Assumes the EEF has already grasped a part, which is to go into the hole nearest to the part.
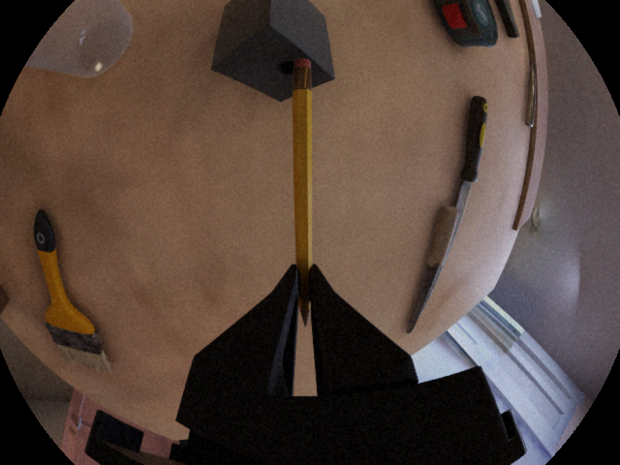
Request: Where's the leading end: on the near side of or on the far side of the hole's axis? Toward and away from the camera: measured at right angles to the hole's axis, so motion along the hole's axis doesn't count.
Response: near side
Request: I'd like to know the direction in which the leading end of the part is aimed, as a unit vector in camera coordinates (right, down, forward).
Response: [-0.01, -0.93, -0.37]
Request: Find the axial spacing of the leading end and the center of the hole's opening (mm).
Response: 4 mm
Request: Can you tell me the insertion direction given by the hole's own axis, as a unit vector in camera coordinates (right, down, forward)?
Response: [-0.07, -1.00, -0.02]
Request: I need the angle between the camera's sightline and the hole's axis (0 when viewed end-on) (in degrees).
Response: 50°
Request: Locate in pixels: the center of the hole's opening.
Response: (289, 68)
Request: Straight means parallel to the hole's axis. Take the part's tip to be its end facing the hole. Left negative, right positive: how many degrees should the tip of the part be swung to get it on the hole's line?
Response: -3°
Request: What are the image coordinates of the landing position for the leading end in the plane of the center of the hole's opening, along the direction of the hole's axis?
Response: (301, 54)
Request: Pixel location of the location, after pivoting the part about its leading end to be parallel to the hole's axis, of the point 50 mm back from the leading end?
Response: (309, 172)
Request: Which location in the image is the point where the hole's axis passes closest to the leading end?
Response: (289, 74)
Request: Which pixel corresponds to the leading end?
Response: (302, 61)
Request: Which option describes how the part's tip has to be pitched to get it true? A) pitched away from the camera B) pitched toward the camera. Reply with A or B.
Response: A
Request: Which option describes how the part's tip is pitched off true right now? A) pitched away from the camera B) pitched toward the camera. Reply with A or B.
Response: B
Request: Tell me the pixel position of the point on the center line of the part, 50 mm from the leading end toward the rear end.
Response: (302, 175)
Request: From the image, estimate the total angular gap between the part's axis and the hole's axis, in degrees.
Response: 20°
